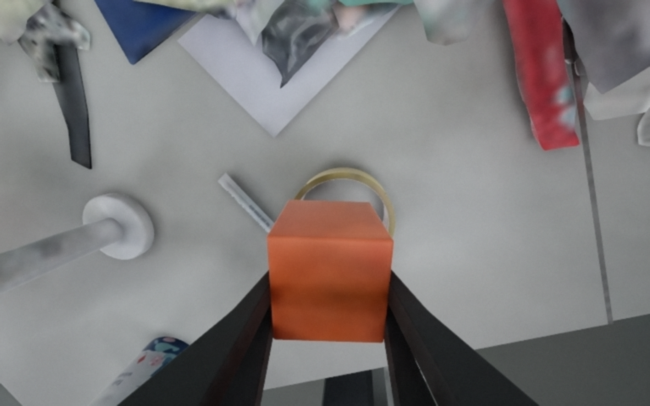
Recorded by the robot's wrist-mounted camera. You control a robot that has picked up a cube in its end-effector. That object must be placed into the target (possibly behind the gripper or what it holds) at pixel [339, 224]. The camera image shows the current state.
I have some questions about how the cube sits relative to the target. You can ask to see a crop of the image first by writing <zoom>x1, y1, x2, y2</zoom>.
<zoom>230, 130, 450, 350</zoom>
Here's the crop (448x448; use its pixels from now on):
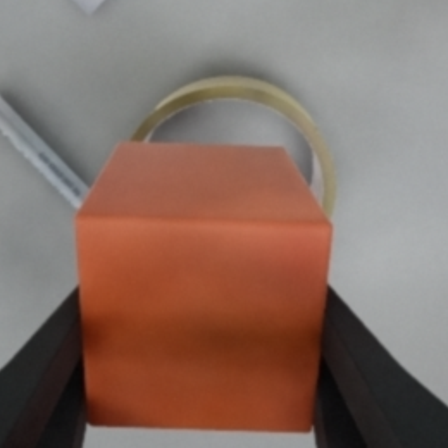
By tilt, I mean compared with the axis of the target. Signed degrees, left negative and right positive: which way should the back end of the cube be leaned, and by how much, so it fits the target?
-6°
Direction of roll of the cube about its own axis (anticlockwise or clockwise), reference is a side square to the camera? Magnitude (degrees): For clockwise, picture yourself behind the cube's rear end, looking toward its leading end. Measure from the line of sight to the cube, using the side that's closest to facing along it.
0°
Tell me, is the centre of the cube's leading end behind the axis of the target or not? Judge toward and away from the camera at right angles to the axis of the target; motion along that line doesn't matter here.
no
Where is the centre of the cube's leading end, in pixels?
(199, 223)
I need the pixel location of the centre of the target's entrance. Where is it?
(222, 191)
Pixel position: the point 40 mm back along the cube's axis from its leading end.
(197, 306)
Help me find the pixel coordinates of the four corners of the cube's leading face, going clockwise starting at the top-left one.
(115, 140), (287, 144), (275, 299), (119, 295)
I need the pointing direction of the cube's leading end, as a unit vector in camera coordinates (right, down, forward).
[0.02, -0.29, 0.96]
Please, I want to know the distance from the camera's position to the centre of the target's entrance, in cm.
19.1 cm
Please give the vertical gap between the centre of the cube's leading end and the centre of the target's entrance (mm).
48.9 mm
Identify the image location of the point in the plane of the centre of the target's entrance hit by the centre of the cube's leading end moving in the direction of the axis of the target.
(213, 169)
